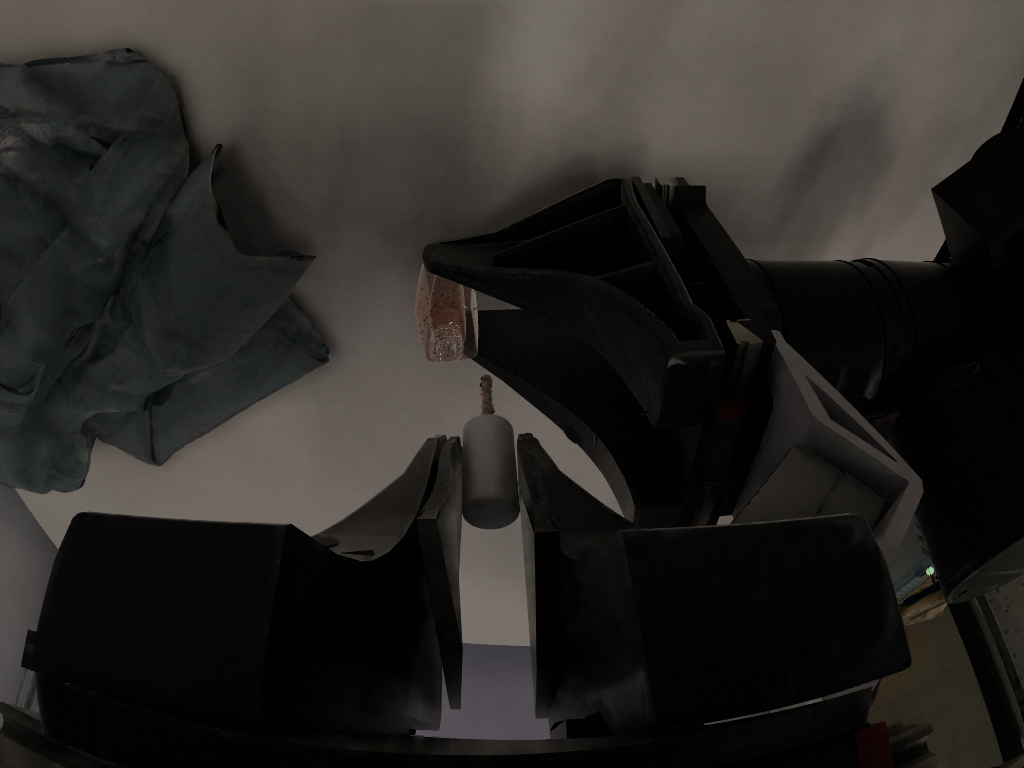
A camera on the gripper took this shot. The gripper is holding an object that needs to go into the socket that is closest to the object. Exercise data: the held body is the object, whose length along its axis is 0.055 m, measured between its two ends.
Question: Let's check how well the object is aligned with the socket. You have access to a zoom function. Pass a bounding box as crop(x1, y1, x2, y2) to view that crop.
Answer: crop(410, 310, 560, 460)
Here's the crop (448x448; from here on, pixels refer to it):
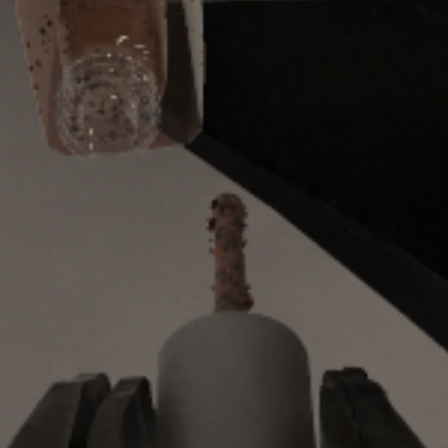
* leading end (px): (226, 203)
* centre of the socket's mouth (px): (106, 131)
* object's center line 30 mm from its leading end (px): (233, 405)
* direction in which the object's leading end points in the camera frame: [-0.06, -0.64, 0.76]

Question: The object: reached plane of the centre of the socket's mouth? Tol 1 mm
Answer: no
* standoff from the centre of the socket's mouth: 8.0 mm
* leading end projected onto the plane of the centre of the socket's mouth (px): (226, 156)
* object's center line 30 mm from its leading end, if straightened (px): (228, 411)
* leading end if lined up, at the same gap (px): (102, 177)

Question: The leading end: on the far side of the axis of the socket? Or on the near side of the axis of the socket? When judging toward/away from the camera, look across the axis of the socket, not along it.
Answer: far side

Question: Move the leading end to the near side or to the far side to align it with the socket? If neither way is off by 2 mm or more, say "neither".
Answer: near side

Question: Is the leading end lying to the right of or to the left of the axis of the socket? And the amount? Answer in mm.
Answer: right, 13.5 mm

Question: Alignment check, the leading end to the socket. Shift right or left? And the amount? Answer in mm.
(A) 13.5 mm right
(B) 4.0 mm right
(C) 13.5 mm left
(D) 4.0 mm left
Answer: C

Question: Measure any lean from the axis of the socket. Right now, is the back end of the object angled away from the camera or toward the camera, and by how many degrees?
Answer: Toward the camera, 2 degrees

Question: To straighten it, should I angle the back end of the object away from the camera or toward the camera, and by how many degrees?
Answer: Away from the camera, 2 degrees
